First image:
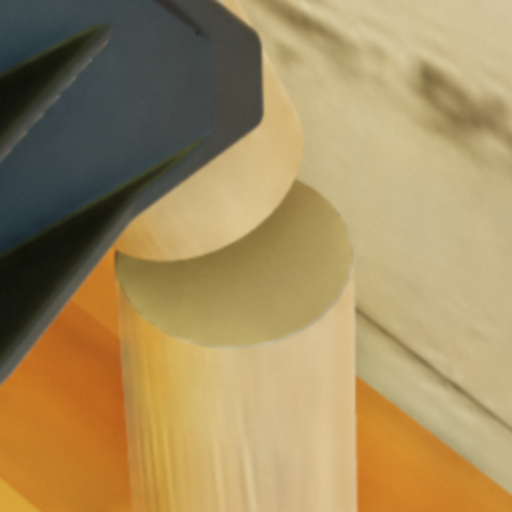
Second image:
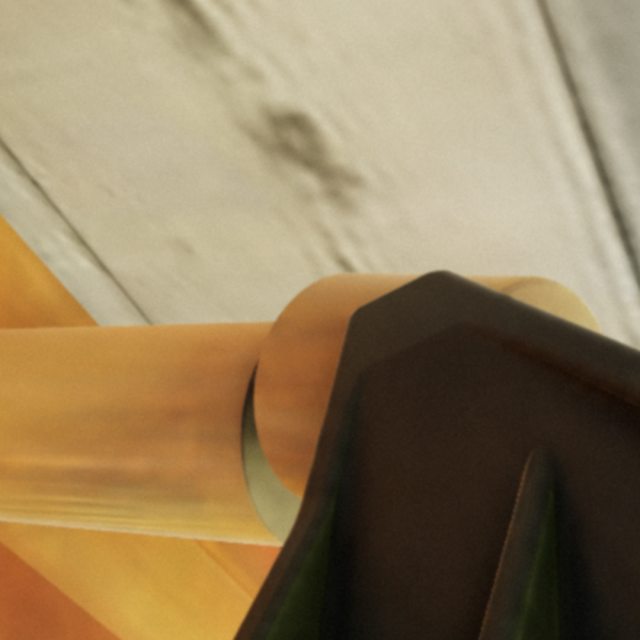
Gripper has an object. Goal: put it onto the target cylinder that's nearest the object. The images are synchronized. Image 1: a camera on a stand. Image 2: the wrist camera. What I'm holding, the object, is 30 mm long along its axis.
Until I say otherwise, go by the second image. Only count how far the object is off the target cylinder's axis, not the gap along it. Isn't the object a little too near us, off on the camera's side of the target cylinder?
Yes
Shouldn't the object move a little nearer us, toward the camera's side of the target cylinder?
No
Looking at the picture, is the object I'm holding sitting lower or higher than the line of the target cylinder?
higher
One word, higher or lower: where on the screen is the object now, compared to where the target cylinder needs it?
higher
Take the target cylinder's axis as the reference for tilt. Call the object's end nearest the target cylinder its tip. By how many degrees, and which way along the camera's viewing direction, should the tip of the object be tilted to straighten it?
17° toward the camera
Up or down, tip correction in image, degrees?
Down 5°
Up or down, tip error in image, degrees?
Up 5°
